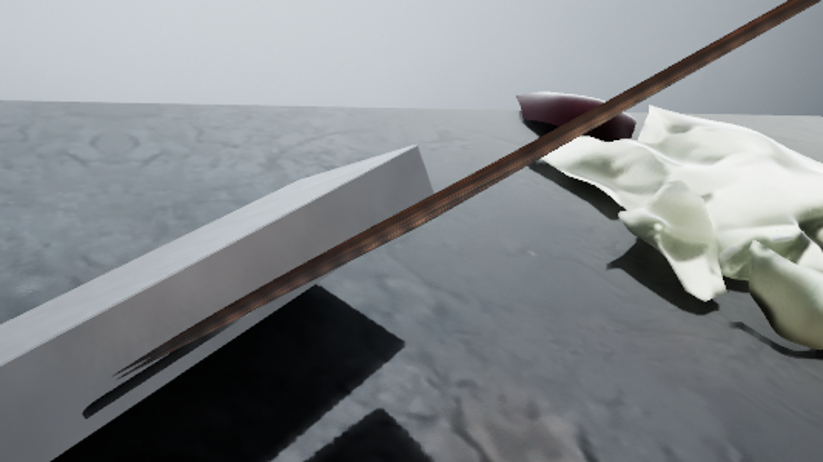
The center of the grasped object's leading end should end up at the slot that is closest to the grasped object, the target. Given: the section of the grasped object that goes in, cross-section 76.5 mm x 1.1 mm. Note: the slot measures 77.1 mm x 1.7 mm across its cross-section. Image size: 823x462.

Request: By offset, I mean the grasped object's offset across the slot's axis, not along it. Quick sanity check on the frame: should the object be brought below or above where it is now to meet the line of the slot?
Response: Below
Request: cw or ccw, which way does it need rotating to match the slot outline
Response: ccw
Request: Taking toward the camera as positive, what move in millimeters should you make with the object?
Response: 2.5 mm
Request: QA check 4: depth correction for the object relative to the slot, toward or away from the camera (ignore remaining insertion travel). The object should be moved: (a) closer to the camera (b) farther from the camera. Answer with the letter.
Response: a
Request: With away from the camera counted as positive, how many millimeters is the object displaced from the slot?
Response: 2.5 mm
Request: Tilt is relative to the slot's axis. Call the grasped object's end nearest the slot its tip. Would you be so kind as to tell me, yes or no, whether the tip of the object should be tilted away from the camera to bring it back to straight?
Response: No
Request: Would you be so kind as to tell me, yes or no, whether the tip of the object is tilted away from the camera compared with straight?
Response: Yes
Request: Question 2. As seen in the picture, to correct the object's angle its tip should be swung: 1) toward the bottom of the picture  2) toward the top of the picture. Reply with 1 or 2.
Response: 2
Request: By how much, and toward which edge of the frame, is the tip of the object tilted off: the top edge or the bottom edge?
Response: 13° toward the bottom edge
